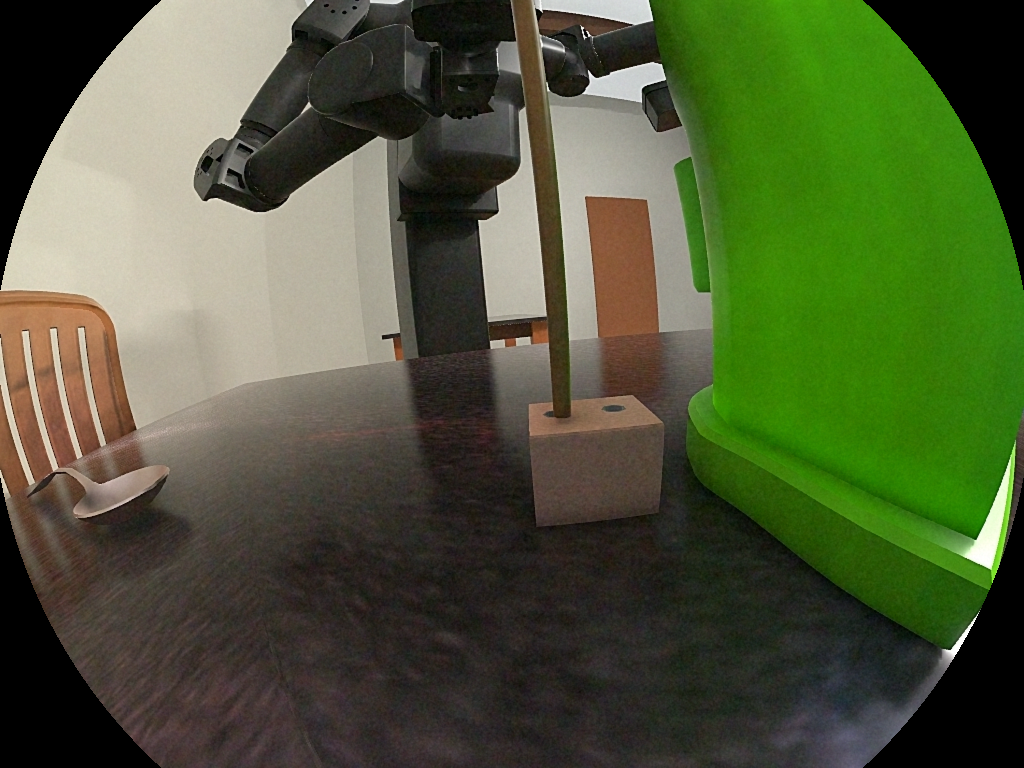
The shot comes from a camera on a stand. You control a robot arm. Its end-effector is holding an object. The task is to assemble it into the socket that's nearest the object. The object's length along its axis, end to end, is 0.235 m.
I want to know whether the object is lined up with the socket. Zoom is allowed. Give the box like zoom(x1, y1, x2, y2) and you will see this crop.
zoom(500, 290, 640, 430)
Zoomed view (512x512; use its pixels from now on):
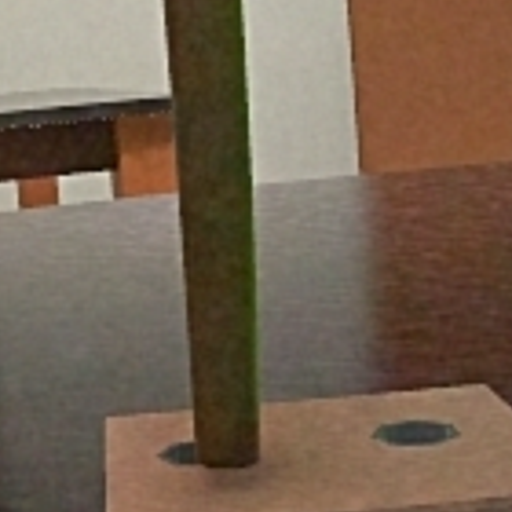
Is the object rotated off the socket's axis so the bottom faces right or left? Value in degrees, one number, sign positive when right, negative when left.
-1.0
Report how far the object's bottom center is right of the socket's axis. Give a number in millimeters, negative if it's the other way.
+1.8
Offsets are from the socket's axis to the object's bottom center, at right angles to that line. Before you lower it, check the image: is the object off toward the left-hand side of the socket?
No
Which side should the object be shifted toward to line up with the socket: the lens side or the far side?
the far side
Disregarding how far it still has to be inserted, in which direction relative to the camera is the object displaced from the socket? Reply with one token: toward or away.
toward
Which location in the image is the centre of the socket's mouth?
(203, 452)
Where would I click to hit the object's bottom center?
(229, 459)
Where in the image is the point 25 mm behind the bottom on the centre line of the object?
(209, 85)
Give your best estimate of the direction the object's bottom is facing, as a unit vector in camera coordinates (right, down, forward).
[0.08, 0.97, 0.21]
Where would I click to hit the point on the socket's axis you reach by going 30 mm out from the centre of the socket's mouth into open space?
(170, 26)
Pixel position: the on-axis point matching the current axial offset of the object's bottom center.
(202, 440)
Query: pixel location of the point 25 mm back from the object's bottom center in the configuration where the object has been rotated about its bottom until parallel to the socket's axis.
(202, 86)
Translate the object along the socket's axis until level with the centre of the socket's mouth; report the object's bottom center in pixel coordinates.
(230, 471)
